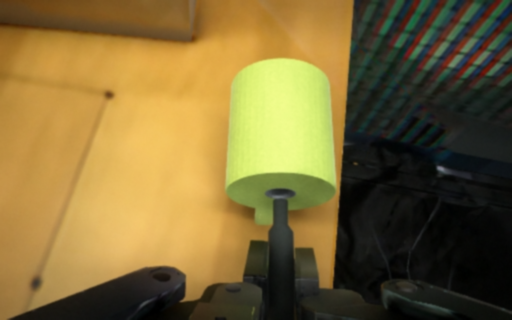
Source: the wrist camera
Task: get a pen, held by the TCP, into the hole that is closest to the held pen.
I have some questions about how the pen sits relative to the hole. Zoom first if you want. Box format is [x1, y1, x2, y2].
[220, 180, 340, 300]
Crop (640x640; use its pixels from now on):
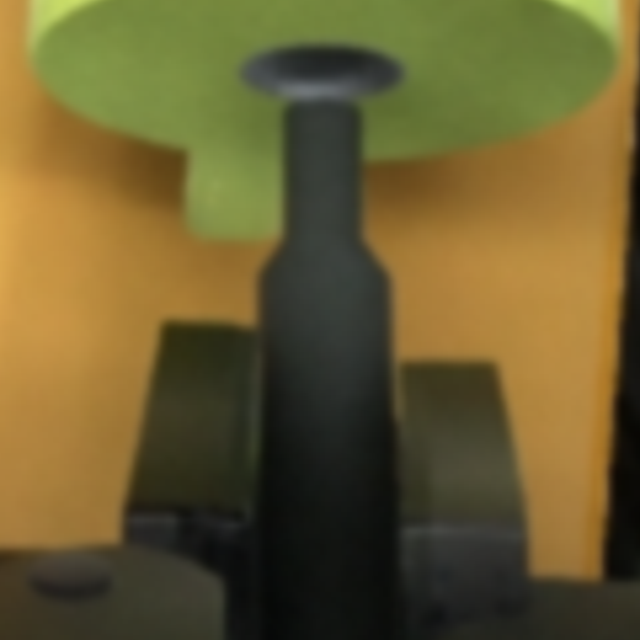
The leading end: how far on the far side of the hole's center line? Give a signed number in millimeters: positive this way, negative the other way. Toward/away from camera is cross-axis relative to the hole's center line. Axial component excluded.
2
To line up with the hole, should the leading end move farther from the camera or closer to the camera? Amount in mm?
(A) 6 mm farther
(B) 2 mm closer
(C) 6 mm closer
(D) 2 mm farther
B
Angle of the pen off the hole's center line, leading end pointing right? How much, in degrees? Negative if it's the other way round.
0
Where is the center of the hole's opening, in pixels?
[322, 73]
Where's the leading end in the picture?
[322, 111]
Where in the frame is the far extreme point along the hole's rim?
[322, 99]
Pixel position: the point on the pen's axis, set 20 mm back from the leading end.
[323, 377]
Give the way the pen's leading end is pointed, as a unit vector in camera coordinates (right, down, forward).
[0.02, -0.90, 0.44]
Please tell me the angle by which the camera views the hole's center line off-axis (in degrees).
70
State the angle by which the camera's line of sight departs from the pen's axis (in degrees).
70
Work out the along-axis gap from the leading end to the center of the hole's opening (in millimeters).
2
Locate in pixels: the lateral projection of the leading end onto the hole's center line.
[322, 102]
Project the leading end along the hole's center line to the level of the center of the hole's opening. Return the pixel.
[322, 82]
